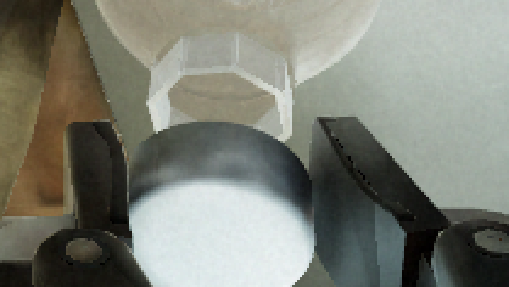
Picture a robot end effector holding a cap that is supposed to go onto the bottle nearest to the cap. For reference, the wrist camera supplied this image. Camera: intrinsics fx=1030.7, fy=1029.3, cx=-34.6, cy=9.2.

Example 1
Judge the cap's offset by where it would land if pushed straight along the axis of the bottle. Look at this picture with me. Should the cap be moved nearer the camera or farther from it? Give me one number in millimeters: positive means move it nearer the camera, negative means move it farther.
+3 mm

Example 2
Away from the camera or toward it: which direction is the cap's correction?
Toward the camera.

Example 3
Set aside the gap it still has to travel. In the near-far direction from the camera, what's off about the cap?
It's too far from the camera.
